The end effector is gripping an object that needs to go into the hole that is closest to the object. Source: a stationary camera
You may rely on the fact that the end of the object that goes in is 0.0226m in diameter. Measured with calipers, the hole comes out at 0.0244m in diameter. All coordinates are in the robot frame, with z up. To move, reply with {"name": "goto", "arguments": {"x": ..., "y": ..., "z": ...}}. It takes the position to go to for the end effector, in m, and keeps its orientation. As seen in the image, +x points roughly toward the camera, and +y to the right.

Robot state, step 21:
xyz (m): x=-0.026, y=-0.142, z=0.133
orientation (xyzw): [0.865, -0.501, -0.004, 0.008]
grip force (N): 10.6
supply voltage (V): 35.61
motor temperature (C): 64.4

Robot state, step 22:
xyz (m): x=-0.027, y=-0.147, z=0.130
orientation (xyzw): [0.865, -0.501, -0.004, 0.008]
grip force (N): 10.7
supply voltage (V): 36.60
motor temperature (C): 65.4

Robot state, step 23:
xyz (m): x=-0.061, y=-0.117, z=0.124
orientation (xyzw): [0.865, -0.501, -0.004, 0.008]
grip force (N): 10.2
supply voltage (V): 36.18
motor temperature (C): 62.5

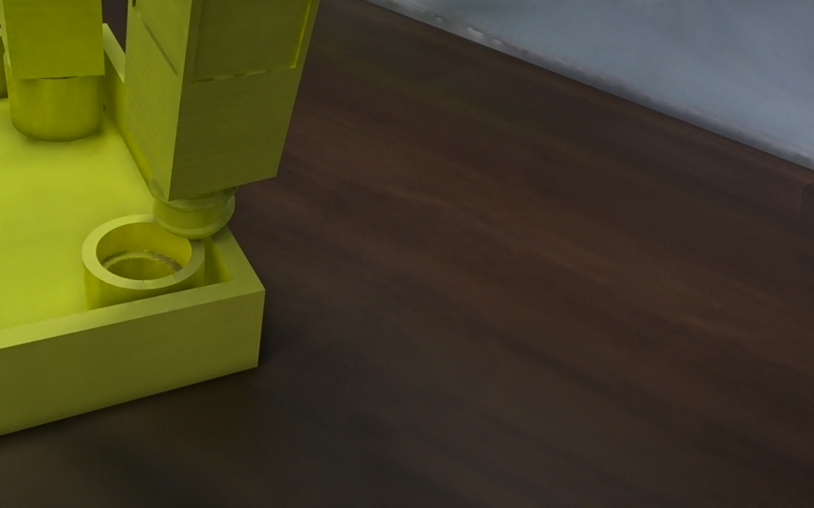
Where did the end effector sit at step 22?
x=-0.027, y=-0.147, z=0.130
